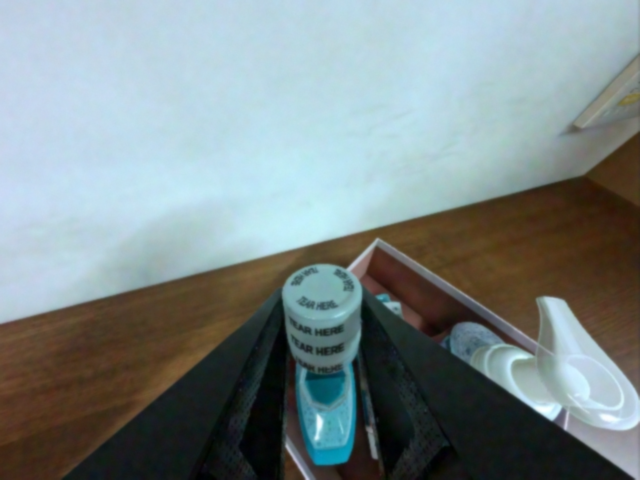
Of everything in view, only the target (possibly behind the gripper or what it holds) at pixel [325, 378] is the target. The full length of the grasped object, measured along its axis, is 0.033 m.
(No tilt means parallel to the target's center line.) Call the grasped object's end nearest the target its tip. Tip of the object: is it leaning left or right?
Right.

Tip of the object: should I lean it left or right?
Left.

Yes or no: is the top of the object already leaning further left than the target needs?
yes

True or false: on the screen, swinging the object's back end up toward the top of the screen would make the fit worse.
True

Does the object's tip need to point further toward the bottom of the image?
No

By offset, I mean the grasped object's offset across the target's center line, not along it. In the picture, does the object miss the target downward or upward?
It misses upward in the picture.
